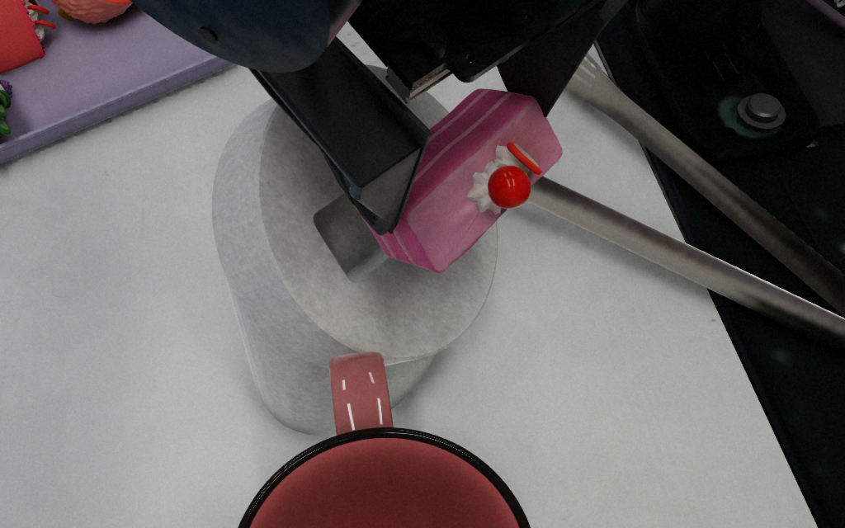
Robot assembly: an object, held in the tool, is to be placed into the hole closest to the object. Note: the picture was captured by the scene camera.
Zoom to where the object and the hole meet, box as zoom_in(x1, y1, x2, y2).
zoom_in(130, 0, 590, 460)
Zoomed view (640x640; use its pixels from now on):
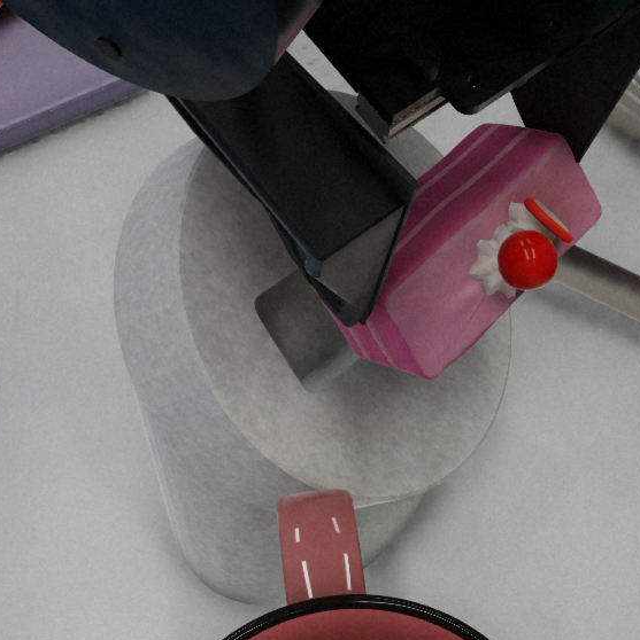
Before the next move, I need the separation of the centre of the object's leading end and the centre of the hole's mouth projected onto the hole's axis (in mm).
36.5 mm
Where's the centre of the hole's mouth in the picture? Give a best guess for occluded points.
(360, 290)
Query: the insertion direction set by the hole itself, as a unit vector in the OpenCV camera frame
[-0.64, 0.20, 0.74]
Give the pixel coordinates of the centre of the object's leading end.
(422, 235)
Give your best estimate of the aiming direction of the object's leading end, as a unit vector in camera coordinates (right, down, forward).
[-0.57, -0.17, 0.80]
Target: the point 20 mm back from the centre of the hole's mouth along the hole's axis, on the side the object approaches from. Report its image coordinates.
(405, 272)
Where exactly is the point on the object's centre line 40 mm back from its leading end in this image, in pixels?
(520, 251)
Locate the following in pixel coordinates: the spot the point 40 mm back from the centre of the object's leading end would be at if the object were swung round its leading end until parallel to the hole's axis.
(531, 189)
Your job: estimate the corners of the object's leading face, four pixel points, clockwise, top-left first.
(301, 275), (483, 113), (528, 197), (356, 359)
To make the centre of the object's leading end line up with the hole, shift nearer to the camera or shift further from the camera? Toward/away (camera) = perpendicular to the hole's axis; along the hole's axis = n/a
further
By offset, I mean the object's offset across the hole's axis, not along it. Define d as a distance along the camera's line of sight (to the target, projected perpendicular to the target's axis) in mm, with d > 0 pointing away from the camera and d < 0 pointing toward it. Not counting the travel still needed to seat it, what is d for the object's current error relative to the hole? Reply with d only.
-5.3
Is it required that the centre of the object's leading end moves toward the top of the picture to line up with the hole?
no
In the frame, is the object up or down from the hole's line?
It's up from the line in the frame.
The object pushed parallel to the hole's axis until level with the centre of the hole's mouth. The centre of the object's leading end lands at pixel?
(337, 271)
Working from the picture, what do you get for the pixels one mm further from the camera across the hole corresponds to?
2.7
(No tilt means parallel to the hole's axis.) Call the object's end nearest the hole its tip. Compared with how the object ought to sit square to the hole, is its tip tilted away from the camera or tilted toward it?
Away from the camera
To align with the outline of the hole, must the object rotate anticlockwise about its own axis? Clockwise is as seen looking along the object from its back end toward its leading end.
no
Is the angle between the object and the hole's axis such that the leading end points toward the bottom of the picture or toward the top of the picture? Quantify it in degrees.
up, 18 degrees
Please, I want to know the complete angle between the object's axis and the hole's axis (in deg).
22 degrees
